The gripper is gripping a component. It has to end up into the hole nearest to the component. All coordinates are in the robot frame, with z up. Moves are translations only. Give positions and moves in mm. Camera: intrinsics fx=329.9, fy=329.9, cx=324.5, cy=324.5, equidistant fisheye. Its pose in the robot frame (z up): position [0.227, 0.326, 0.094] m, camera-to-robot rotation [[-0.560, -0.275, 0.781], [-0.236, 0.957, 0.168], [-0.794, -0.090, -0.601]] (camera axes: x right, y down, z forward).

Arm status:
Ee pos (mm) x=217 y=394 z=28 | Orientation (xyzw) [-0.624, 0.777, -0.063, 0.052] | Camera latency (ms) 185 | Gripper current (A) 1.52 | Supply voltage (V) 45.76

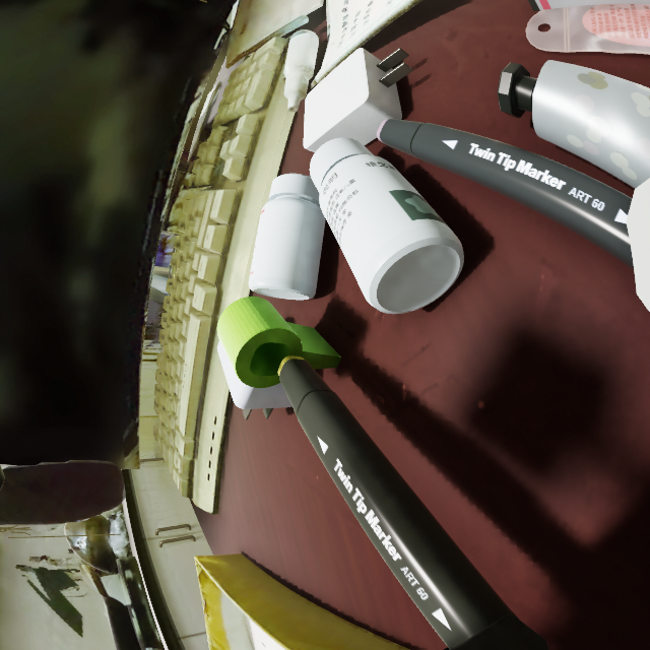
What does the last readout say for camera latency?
185 ms
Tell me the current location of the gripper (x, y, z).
x=217 y=394 z=28
